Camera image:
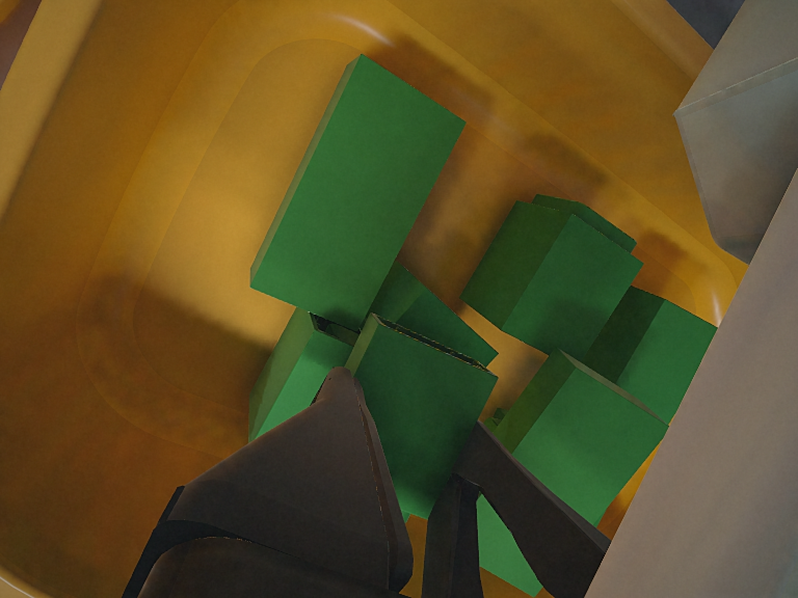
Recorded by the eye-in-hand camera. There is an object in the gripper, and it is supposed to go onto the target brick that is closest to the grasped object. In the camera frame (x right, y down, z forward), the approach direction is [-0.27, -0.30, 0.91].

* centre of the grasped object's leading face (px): (393, 402)
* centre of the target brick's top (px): (334, 411)
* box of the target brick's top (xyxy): [246, 328, 416, 484]
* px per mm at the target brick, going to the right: 3.7
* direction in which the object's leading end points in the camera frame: [-0.18, -0.14, 0.97]
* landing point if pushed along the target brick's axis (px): (384, 386)

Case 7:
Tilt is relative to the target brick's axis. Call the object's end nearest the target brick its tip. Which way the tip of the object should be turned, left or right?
It should be turned to the left.

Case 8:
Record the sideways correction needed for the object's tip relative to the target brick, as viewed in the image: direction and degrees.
Left, 2°

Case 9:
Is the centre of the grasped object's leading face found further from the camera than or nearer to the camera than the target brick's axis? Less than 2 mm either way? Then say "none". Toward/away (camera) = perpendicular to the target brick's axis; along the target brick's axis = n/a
none

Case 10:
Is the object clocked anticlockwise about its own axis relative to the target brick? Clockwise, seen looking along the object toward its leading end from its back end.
yes

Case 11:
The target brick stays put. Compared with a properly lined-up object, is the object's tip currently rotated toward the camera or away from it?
The tip is rotated 11° away from the camera.

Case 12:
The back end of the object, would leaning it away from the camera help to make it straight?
Yes

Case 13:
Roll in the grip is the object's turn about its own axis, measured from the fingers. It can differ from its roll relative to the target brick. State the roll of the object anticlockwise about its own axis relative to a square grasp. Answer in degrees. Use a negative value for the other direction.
1
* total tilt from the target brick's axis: 11°
